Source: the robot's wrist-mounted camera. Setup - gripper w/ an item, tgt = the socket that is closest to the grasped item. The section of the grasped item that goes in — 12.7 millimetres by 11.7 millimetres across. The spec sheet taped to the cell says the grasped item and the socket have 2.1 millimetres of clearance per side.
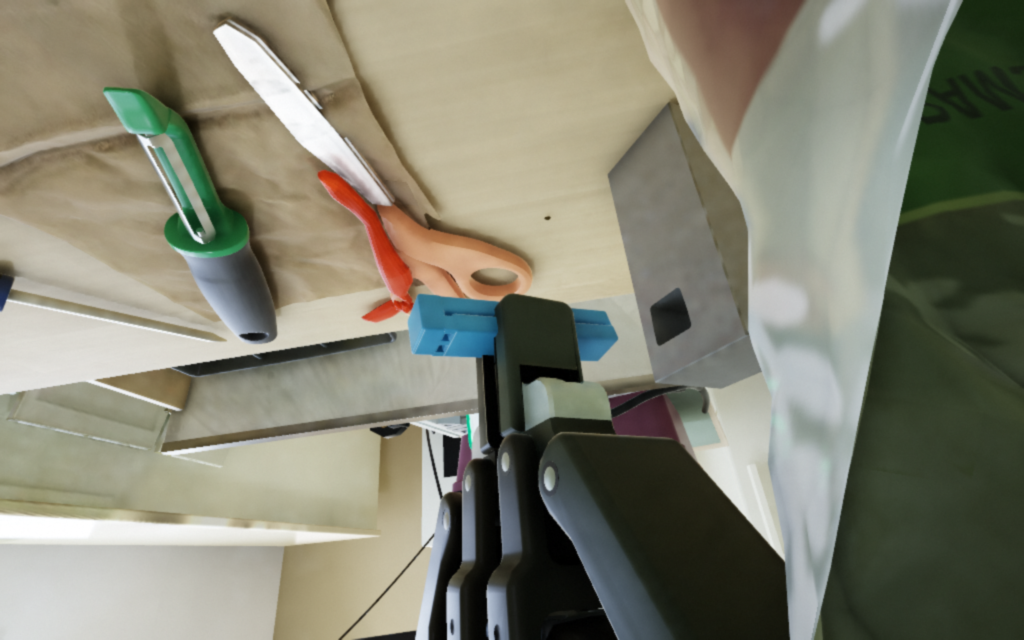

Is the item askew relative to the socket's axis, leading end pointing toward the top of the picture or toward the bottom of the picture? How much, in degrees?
Up, 4 degrees

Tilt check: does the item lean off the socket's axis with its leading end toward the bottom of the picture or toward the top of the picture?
Up

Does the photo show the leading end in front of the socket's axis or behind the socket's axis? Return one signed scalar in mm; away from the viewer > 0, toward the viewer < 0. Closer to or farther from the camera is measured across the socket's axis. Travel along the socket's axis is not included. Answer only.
-7.5

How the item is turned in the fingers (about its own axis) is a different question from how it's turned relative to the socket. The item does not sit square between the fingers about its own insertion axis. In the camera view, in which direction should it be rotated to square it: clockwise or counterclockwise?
Clockwise

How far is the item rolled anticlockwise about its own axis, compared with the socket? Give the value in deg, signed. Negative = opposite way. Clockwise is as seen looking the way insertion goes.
12

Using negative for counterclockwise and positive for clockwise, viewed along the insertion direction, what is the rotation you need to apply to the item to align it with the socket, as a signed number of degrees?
+12°

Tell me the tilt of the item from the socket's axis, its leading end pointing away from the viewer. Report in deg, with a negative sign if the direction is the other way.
3

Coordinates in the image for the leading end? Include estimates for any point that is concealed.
x=604, y=336

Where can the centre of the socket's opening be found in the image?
x=668, y=316

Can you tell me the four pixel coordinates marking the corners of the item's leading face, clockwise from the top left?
x=608, y=309, x=622, y=339, x=600, y=362, x=588, y=333

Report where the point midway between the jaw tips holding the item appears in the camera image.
x=523, y=315

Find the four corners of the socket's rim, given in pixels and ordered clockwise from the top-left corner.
x=648, y=308, x=680, y=285, x=692, y=326, x=657, y=347

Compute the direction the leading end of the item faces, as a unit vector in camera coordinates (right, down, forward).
[0.89, 0.06, 0.45]

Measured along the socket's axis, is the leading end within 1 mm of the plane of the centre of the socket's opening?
No

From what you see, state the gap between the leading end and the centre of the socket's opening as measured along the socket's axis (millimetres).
30.9 mm

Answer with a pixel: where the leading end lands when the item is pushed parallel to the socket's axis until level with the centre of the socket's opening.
x=680, y=346

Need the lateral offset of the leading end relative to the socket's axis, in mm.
12.1 mm
